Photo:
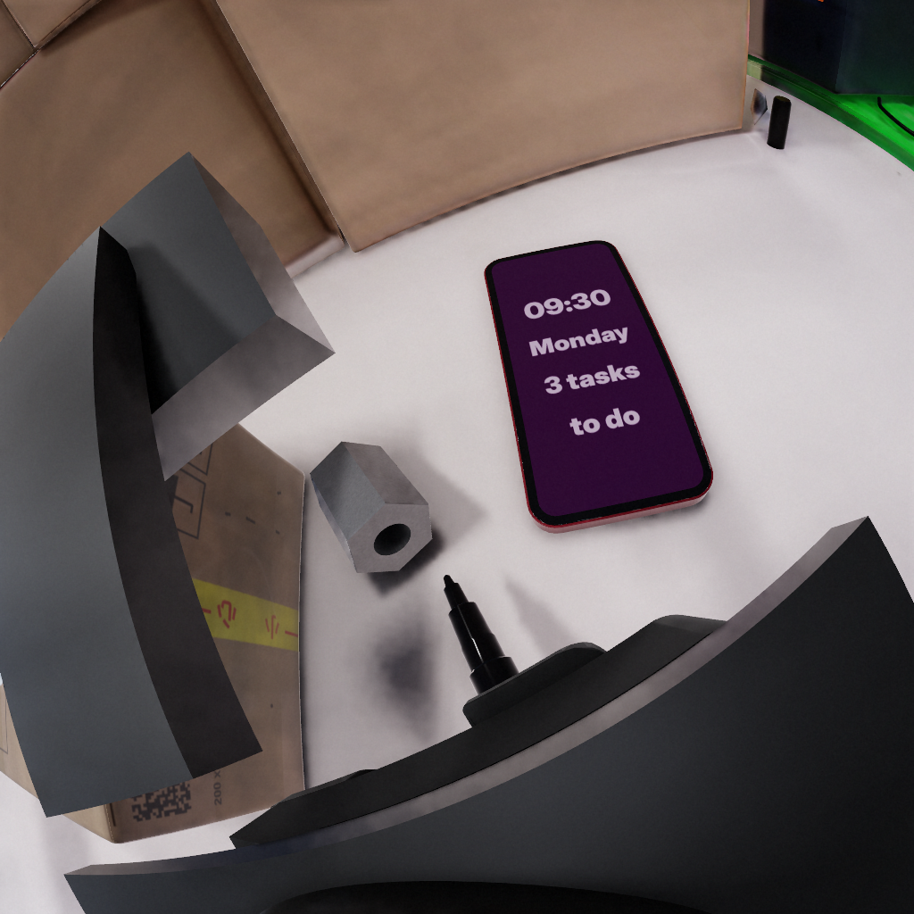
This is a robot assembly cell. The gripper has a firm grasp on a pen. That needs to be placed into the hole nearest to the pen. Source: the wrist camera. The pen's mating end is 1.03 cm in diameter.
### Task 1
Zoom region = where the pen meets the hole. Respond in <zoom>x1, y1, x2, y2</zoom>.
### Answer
<zoom>330, 470, 550, 690</zoom>
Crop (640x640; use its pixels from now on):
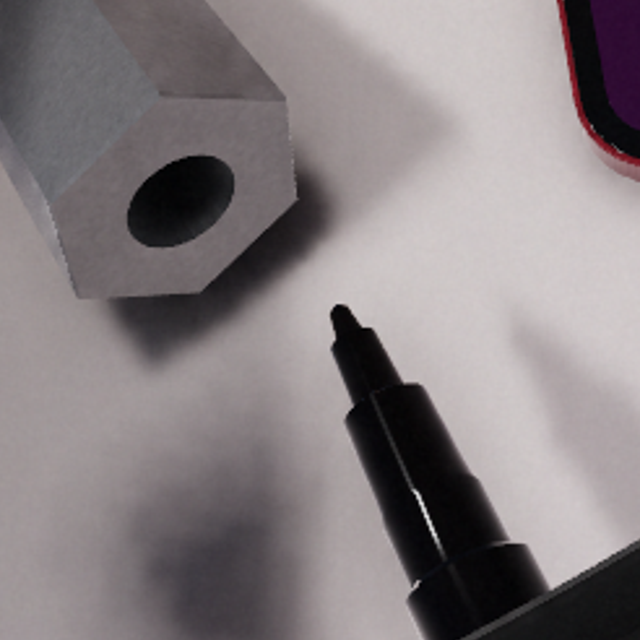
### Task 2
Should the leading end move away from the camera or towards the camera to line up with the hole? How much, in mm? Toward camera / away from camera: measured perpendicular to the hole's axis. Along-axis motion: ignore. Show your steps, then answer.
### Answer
Leading end at (335, 304), hole at (181, 202)
Gap along the axis ≈ 21.5 mm
Pushed straight in, it lands at (247, 190)
Its miss has a component of 28.7 px away from the camera
Scale that way ≈ 5.12 px/mm
Offset = 28.7 / 5.12 = 5.6 mm
So: 5.6 mm towards
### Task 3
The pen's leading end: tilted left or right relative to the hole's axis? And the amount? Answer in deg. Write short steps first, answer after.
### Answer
Leading end at (335, 304)
30 mm back along its center line: (441, 522)
If it were straight, that would be at (484, 491)
The difference has a component of 53.4 px left
At about 9.53 px/mm, that's 53.4 / 9.53 = 5.6 mm
Its back end leans asin(5.6 / 30) = 11° that way, so its leading end points right
So: 11° right
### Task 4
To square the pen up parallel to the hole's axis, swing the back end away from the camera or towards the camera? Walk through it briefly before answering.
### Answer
If it were straight, the pen would be seen about 57° from end-on
It's seen about 60° from end-on
Its back end leans 60 - 57 = 3° away from the camera, so its leading end points towards the camera
So: towards
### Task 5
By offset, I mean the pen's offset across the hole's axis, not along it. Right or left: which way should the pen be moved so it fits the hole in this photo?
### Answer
left
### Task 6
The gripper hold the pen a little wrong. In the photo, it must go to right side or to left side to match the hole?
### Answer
Left side
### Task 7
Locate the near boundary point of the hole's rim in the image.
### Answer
(157, 170)
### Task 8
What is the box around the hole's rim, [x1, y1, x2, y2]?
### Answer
[126, 155, 234, 247]
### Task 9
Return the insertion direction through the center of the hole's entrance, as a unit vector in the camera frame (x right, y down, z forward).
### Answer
[-0.53, -0.51, 0.68]
